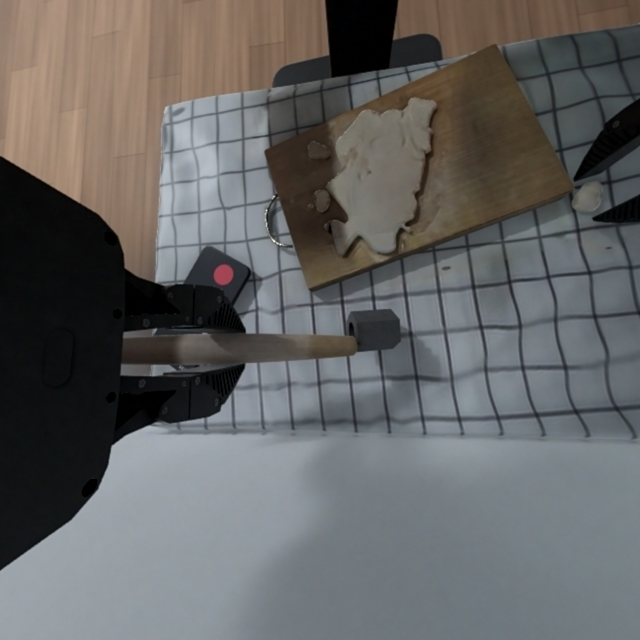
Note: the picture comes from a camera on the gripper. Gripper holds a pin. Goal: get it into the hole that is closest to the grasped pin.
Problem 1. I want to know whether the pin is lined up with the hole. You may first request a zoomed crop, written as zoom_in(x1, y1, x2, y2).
zoom_in(280, 310, 380, 410)
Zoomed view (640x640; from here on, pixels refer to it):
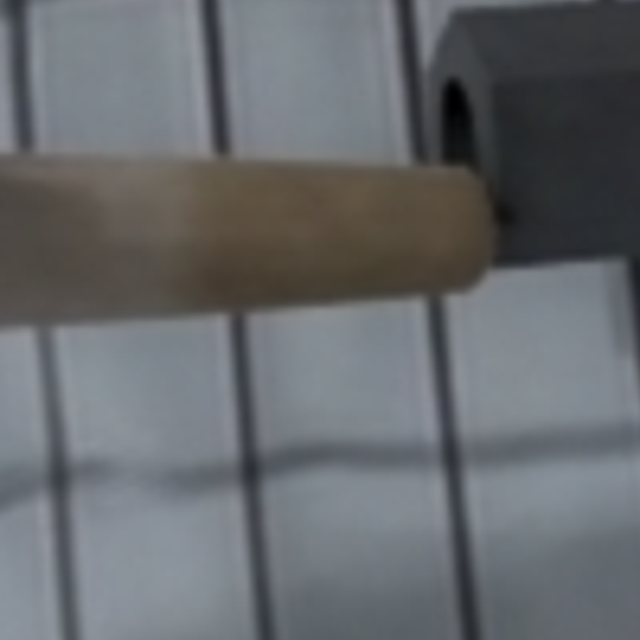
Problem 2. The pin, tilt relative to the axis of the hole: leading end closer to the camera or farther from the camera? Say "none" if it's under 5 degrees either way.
none
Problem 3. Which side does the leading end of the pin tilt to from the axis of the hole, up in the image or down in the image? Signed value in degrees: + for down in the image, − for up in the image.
4
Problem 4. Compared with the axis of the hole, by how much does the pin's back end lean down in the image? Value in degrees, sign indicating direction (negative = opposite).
-4
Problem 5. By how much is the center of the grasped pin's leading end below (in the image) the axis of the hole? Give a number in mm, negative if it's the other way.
13.6
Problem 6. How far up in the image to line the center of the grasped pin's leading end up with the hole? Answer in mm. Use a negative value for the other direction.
13.6
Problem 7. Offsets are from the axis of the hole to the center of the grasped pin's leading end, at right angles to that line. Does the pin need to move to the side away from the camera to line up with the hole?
Yes
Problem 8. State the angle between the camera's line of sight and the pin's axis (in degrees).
72 degrees
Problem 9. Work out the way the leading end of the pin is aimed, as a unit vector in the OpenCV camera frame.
[0.99, 0.00, 0.15]
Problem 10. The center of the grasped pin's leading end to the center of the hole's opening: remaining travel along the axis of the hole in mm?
1.3 mm
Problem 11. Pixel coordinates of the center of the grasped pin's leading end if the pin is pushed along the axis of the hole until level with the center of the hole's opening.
(493, 229)
